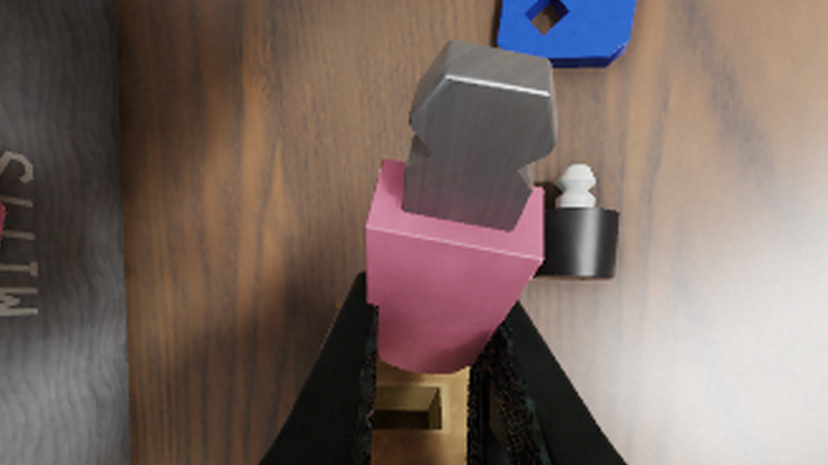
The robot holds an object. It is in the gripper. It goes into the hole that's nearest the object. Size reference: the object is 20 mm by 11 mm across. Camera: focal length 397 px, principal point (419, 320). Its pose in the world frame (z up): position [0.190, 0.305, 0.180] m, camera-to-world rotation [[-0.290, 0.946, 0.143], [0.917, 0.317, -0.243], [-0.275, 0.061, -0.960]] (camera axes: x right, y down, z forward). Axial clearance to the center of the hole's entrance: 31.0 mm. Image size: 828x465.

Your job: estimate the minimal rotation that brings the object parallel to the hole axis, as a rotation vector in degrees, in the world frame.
[0, -3, 0]

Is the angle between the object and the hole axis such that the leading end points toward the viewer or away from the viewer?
away

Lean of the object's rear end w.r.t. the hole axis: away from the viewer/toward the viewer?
toward

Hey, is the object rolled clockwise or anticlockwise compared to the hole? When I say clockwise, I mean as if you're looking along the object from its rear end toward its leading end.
clockwise

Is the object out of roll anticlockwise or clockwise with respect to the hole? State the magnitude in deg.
10 degrees clockwise

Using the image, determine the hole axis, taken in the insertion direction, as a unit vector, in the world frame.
[0.61, -0.17, -0.77]

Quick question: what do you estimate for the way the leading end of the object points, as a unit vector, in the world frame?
[0.57, -0.17, -0.80]

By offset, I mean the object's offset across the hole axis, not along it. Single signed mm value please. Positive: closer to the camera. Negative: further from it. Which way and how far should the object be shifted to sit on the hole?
3.6

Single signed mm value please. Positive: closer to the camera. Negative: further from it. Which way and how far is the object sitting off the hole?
-3.6
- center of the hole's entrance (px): (403, 407)
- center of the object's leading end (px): (420, 348)
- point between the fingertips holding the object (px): (429, 294)
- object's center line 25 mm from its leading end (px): (437, 286)
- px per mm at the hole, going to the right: 3.6
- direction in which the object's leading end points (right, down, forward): [-0.10, 0.44, 0.89]
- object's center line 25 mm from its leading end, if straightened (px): (440, 280)
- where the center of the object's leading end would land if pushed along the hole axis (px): (406, 394)
